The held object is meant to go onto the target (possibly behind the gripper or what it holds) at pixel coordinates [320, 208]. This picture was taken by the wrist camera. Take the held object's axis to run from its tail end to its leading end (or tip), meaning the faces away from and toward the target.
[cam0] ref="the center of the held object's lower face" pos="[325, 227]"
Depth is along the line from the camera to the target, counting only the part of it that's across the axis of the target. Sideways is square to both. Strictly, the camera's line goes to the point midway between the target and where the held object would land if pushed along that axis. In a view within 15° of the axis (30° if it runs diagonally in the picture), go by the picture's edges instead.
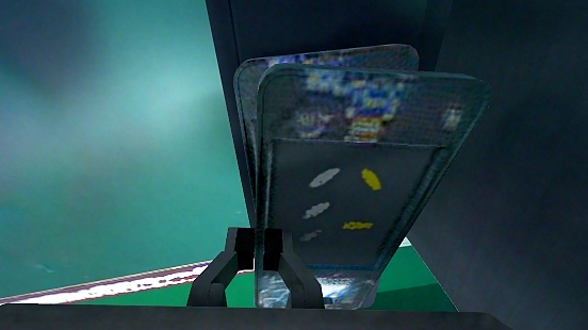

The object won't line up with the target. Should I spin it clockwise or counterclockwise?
Spin it 8.2° counterclockwise.
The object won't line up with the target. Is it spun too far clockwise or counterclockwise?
It's spun 8.2° too far clockwise.
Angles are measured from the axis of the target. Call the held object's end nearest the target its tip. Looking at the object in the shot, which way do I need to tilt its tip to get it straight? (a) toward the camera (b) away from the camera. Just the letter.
b
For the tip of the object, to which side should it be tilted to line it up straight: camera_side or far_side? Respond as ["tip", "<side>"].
["tip", "far_side"]
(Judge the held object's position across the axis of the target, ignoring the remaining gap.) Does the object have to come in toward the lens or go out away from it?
in
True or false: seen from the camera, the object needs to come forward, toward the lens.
True
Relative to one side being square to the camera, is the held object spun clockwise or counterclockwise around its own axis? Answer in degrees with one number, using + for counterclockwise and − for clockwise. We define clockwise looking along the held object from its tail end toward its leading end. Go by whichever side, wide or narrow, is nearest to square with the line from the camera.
-21.2
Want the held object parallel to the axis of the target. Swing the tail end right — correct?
yes
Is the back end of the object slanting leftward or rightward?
It slants leftward.
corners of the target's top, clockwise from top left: [228, 61], [426, 40], [368, 285], [267, 292]
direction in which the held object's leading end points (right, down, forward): [-0.01, -0.63, 0.78]
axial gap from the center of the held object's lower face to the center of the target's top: 13.7 mm
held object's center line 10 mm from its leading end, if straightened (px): [329, 239]
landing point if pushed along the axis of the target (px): [321, 213]
